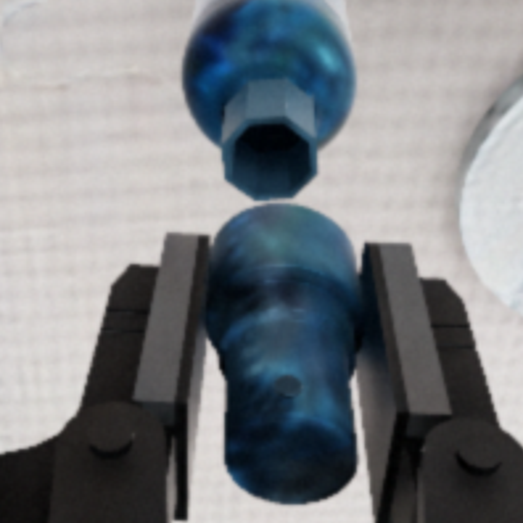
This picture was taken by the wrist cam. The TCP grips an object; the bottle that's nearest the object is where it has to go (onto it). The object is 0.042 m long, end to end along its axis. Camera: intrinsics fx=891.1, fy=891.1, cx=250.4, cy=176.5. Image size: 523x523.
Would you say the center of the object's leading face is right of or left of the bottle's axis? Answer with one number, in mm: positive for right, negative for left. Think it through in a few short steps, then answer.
Leading end at (283, 260), bottle at (269, 160)
Gap along the axis ≈ 23.9 mm
Pushed straight on, it lands at (281, 184)
Its miss has a component of 11.6 px right
Scale that way ≈ 5.32 px/mm
Offset = 11.6 / 5.32 = 2.2 mm
Final answer: 2.2
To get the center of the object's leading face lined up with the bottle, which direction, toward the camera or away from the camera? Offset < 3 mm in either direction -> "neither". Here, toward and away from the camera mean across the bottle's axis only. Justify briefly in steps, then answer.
Leading end at (283, 260), bottle at (269, 160)
Gap along the axis ≈ 23.9 mm
Pushed straight on, it lands at (281, 184)
Its miss has a component of 23.5 px away from the camera
Scale that way ≈ 4.56 px/mm
Offset = 23.5 / 4.56 = 5.2 mm
Final answer: Toward
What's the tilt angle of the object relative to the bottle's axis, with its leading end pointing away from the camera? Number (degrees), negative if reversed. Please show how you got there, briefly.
If it were straight, the object would be seen about 37° from end-on
It's seen about 38° from end-on
Its tail end leans 38 - 37 = 1° away from the camera, so its leading end points toward the camera
Final answer: -1
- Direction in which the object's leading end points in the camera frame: [0.03, -0.54, 0.84]
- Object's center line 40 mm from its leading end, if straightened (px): (286, 447)
